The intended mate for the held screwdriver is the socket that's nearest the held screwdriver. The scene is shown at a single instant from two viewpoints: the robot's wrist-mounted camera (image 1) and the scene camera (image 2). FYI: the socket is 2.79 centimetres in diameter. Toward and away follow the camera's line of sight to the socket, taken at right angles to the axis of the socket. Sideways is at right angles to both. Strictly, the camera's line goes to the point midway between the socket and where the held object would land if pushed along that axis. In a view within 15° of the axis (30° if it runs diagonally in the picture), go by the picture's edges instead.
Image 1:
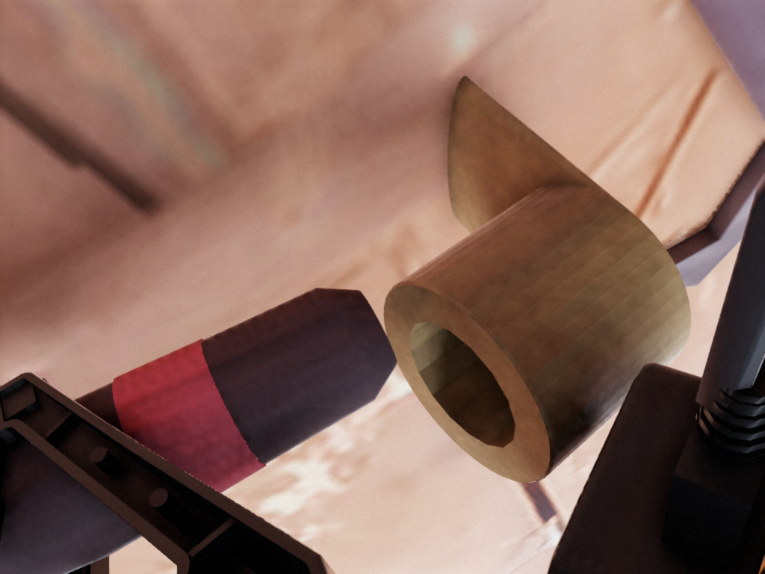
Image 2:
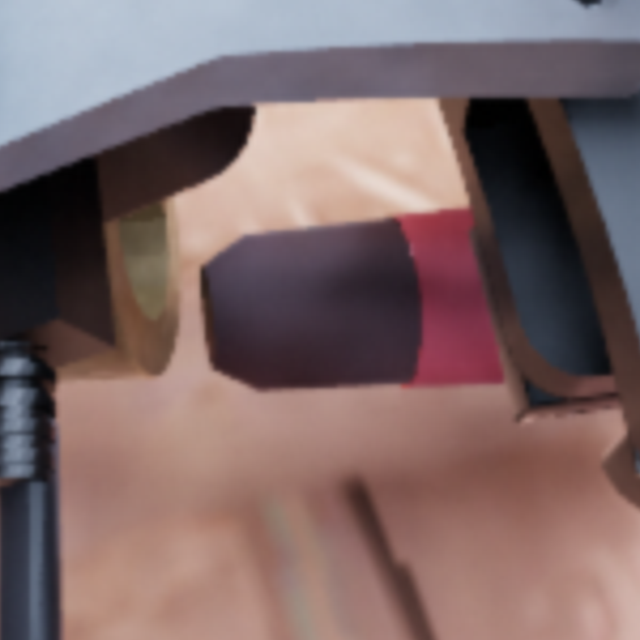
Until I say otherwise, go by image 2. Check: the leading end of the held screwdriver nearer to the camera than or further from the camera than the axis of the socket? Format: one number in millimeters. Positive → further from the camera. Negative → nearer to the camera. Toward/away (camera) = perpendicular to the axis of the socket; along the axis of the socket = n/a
11
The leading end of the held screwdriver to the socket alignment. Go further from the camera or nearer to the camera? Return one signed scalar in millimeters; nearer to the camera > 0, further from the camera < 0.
11
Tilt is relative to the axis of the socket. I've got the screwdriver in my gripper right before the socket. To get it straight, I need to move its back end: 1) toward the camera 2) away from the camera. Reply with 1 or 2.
1
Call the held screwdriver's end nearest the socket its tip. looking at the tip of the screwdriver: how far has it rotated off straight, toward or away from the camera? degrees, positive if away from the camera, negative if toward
-17°
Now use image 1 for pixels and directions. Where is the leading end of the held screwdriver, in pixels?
(377, 327)
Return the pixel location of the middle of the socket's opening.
(459, 385)
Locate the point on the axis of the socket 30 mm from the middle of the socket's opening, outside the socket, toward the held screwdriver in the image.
(334, 483)
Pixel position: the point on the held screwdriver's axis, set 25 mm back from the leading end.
(258, 388)
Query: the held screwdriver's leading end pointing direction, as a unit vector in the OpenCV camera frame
[0.88, -0.45, 0.13]
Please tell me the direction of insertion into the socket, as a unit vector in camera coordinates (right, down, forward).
[0.76, -0.51, 0.40]
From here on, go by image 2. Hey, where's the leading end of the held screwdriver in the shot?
(207, 317)
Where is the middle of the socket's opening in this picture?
(144, 221)
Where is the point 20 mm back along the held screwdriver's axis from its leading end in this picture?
(334, 306)
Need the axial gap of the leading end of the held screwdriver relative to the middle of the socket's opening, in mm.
6
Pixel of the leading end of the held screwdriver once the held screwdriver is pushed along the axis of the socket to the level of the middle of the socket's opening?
(171, 319)
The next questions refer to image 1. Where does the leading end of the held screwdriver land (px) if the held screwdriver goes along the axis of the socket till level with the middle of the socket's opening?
(399, 311)
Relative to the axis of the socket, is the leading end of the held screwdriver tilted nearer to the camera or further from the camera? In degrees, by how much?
15 degrees nearer
